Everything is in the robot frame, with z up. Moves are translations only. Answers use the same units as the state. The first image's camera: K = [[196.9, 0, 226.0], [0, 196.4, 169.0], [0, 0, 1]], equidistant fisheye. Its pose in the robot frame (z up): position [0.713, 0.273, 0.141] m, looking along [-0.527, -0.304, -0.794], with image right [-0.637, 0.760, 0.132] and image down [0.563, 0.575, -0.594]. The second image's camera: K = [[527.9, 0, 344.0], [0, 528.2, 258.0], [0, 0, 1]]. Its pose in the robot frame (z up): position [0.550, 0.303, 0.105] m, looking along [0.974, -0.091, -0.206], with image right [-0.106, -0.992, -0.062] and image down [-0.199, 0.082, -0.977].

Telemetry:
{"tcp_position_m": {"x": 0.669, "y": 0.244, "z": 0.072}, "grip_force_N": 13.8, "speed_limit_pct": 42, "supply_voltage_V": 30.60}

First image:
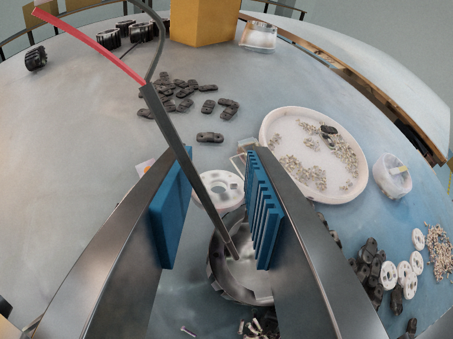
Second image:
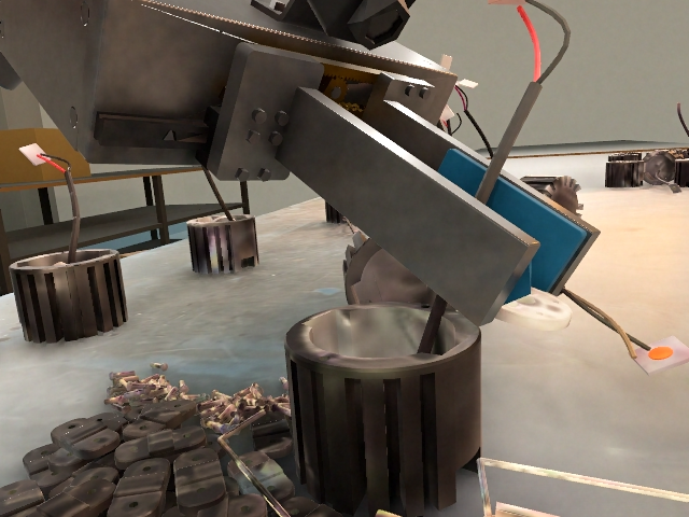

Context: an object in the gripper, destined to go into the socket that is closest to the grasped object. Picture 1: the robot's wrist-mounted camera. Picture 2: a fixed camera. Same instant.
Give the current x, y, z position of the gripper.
{"x": 0.669, "y": 0.244, "z": 0.072}
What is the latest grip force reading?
13.8 N
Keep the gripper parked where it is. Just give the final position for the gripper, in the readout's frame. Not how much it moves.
{"x": 0.669, "y": 0.244, "z": 0.072}
